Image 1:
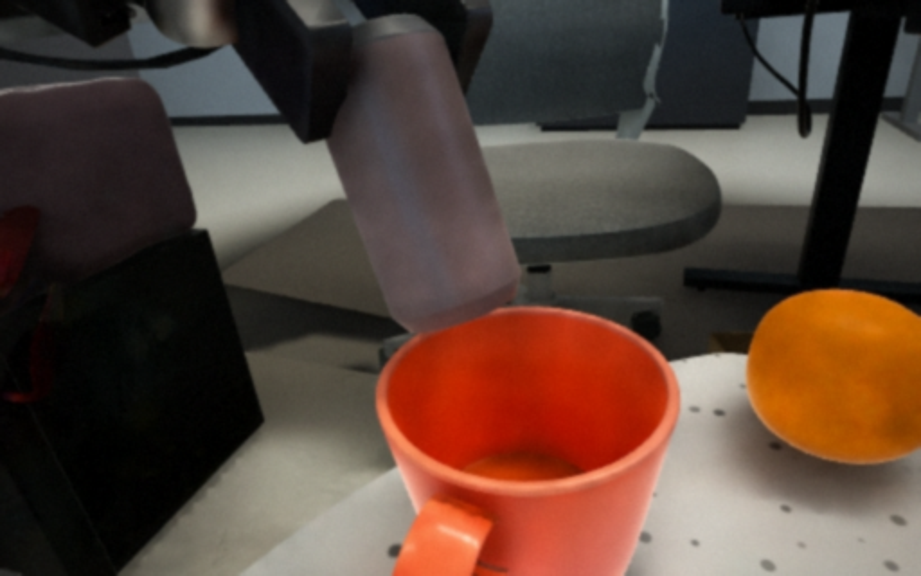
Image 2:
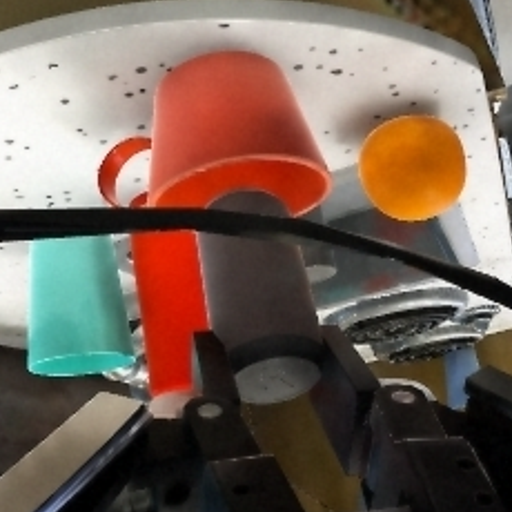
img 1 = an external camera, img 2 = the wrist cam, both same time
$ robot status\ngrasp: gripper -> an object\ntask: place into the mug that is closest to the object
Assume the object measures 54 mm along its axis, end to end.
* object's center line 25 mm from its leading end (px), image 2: [255, 285]
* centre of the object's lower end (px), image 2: [241, 216]
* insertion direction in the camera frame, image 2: [-0.10, -0.95, 0.29]
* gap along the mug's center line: 11 mm
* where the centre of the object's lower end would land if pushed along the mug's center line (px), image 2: [235, 180]
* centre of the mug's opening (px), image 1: [523, 377]
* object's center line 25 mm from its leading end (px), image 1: [420, 192]
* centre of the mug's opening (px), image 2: [240, 199]
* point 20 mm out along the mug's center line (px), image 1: [520, 286]
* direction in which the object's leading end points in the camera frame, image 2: [-0.05, -0.79, 0.61]
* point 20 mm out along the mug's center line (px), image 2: [251, 259]
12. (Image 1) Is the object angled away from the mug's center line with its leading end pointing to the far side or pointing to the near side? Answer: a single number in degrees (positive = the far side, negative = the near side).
-15
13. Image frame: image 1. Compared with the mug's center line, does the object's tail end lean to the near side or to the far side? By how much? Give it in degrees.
15° to the far side
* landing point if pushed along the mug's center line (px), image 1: [466, 357]
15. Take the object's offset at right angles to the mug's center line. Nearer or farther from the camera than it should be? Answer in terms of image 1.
farther
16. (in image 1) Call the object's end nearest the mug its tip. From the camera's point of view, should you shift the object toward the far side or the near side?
The near side
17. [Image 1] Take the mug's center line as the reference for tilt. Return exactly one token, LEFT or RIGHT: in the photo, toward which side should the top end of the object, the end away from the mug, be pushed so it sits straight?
RIGHT
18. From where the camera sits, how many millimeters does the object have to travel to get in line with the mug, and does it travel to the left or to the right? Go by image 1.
11 mm, to the right
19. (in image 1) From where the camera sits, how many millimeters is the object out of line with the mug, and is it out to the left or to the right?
11 mm, to the left
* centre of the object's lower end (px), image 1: [462, 310]
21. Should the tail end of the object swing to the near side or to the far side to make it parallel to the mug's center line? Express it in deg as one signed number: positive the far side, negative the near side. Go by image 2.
21
